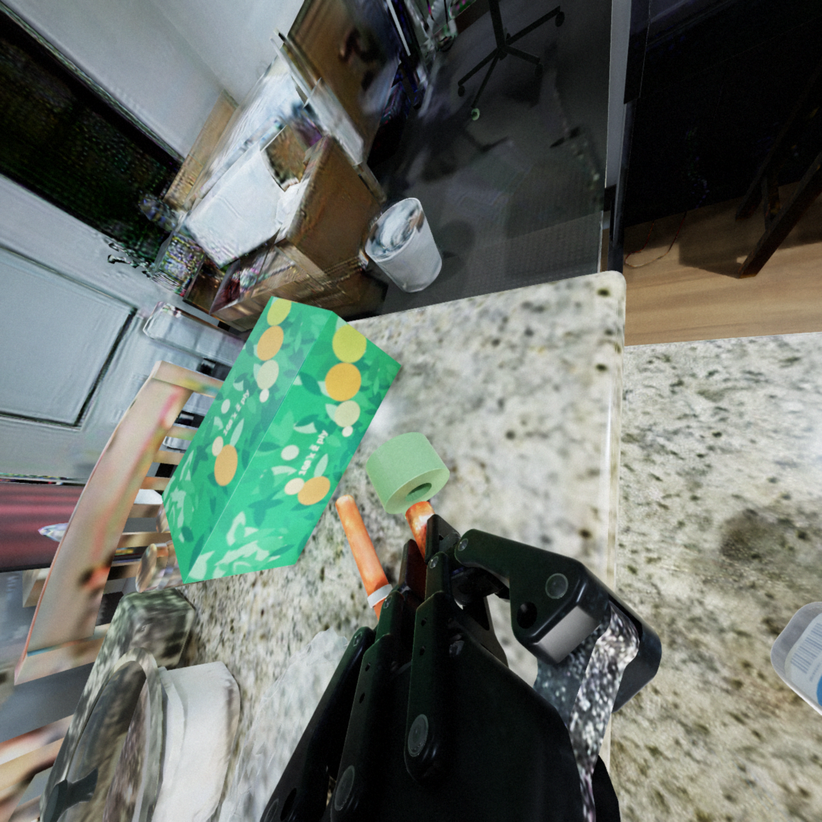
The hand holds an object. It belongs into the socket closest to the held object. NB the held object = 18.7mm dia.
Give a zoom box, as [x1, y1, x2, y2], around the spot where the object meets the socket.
[360, 450, 460, 550]
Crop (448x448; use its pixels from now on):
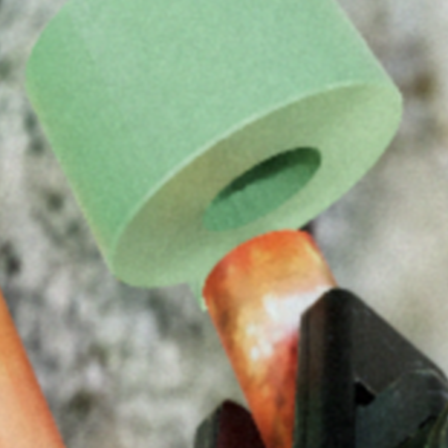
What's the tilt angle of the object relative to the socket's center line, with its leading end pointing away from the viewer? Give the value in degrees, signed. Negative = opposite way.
14
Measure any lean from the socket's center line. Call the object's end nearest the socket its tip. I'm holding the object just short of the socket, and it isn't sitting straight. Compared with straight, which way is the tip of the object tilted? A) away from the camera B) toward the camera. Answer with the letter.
A
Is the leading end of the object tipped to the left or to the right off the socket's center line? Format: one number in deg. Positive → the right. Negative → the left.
3
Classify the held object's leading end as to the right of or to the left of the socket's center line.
left
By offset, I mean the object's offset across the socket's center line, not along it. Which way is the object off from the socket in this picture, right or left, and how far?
Left, 6.3 mm
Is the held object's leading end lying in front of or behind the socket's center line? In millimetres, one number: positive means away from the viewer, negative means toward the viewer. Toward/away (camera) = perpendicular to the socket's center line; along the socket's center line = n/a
3.1
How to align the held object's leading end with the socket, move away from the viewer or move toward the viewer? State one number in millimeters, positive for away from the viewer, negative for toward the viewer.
-3.1
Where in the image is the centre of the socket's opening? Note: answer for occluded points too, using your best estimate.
(263, 189)
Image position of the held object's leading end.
(261, 272)
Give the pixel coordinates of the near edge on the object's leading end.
(244, 242)
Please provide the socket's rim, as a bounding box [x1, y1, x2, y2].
[201, 146, 322, 231]
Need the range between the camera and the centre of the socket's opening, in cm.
19.1 cm
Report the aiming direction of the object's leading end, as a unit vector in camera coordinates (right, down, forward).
[-0.37, -0.55, 0.75]
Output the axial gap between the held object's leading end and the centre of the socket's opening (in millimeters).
9.5 mm
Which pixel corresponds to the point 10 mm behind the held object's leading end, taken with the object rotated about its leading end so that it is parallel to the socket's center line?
(295, 334)
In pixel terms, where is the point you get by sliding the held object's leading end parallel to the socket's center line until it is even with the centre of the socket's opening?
(230, 217)
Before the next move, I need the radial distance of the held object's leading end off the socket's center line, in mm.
7.0 mm
